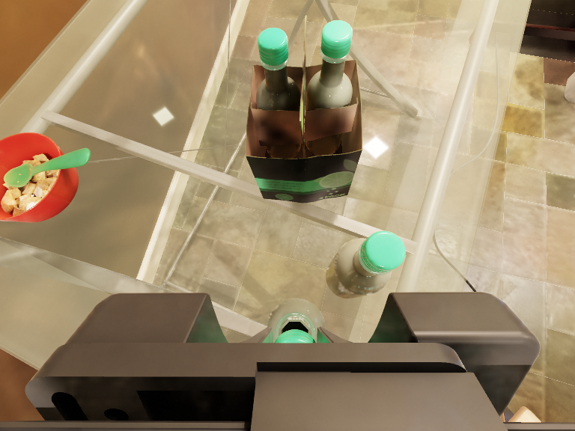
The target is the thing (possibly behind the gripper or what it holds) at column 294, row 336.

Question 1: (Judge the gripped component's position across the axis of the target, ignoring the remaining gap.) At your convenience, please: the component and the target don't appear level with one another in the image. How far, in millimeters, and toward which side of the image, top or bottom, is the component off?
Toward the bottom, 8.2 mm
